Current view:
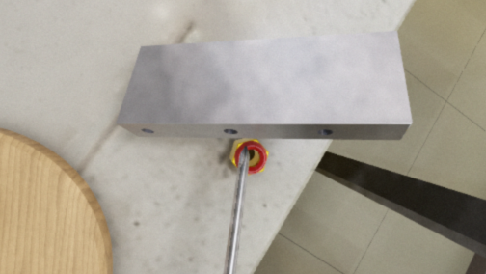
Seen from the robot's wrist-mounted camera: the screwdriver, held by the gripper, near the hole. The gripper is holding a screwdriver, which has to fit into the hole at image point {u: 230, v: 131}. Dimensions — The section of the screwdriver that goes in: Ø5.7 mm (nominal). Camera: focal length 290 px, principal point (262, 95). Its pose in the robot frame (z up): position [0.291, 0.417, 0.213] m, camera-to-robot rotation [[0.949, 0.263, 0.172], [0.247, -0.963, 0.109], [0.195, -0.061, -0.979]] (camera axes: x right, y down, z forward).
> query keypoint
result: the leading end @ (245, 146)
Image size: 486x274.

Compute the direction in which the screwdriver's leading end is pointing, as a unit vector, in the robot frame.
[-0.06, 0.93, -0.35]

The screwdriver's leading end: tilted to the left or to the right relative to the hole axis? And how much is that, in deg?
1° right

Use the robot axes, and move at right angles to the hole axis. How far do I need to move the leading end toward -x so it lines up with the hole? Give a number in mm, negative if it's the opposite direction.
+12

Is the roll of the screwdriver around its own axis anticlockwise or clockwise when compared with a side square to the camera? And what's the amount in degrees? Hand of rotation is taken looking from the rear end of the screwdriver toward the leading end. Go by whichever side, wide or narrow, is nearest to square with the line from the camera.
Hard to tell from this view: somewhere between 7° clockwise and 37° anticlockwise. A closer look or another angle would help.

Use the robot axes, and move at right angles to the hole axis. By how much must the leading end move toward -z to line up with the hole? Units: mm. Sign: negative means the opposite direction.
-17

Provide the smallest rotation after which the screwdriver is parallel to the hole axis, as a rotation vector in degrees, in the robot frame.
[-1, 0, 1]

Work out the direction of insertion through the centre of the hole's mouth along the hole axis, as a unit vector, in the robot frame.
[-0.08, 0.92, -0.37]

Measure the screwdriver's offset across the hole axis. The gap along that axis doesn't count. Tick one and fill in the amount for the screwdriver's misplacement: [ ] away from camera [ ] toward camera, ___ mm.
Away from camera, 19 mm

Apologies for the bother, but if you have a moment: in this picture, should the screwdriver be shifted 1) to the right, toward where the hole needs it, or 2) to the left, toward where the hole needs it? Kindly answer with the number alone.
2

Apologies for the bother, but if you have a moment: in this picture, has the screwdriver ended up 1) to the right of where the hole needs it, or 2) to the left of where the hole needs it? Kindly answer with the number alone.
1

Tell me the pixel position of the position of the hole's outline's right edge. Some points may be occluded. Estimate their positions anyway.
(237, 132)

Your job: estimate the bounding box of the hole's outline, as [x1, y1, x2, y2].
[223, 129, 237, 134]

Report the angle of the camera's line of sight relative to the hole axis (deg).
71

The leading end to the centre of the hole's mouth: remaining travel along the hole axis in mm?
0 mm

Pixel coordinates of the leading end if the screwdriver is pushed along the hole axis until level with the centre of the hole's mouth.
(246, 145)
